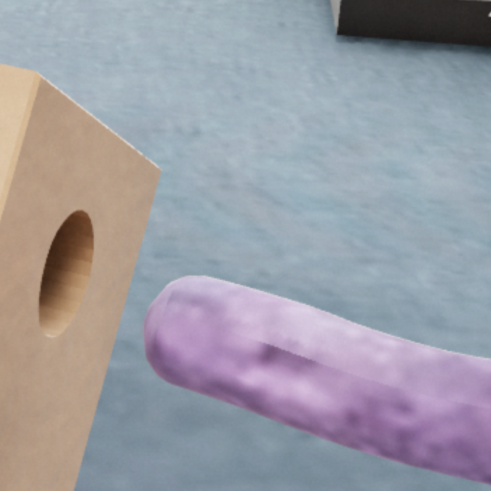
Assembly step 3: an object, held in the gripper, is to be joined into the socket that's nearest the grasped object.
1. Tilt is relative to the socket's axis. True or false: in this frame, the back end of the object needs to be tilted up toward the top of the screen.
True

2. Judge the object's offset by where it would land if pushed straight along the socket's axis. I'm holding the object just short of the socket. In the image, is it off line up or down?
down

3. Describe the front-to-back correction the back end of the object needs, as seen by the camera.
Leaning away from the camera
